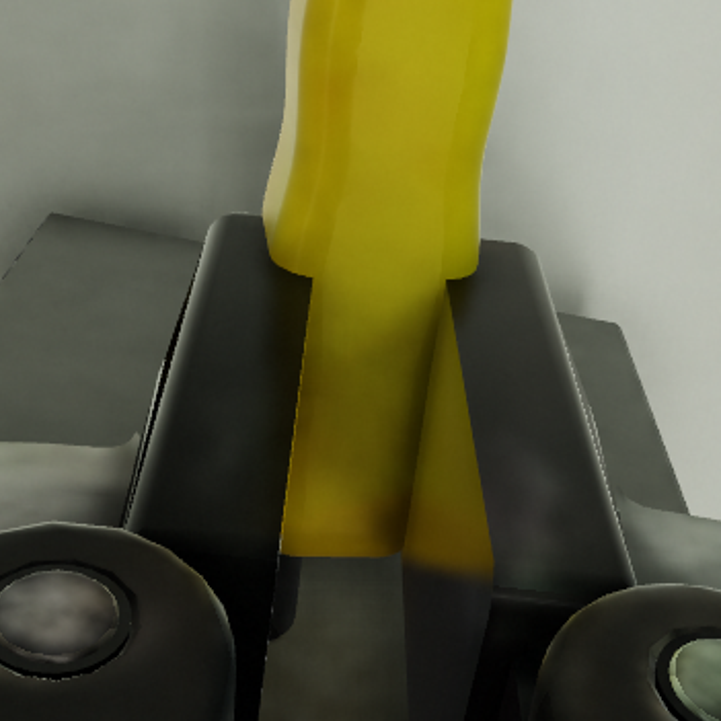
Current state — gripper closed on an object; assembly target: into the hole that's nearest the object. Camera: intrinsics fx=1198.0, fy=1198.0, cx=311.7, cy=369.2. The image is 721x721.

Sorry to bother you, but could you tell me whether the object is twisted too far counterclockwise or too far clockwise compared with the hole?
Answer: Counterclockwise
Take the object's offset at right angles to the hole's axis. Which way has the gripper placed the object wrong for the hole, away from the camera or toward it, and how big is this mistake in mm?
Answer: Away from the camera, 0.9 mm.
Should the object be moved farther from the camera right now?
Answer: No
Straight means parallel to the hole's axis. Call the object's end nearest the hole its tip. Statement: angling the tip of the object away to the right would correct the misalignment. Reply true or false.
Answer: false
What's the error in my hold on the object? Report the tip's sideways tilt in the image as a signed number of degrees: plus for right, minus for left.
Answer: 4°
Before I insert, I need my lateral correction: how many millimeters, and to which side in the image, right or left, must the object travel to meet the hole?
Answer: 9.1 mm, left
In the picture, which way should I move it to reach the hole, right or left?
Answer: left
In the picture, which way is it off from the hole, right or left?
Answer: right
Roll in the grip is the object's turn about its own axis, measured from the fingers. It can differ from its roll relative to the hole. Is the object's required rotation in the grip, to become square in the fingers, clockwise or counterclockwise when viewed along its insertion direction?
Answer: Clockwise
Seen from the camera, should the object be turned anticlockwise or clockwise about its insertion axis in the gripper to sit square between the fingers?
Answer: Clockwise
